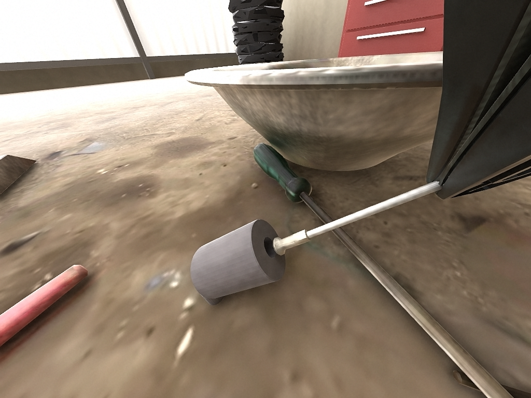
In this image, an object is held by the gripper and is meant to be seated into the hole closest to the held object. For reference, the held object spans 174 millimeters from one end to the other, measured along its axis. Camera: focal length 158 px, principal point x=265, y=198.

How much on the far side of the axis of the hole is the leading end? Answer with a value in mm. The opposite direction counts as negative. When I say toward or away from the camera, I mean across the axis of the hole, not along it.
4.0
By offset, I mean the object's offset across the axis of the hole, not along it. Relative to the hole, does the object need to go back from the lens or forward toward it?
Forward toward the lens, 4.0 mm.
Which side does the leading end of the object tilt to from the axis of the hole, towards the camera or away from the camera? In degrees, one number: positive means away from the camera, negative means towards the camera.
6
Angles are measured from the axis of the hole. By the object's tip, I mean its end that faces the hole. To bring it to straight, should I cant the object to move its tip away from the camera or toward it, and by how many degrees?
Tip toward the camera, 6°
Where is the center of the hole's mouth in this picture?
x=270, y=247
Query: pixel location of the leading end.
x=276, y=247
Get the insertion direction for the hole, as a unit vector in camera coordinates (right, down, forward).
[-0.82, 0.43, 0.38]
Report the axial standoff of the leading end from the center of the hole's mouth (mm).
1.3 mm
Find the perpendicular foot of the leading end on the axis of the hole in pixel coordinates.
x=272, y=246
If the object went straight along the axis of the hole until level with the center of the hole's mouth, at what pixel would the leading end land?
x=274, y=247
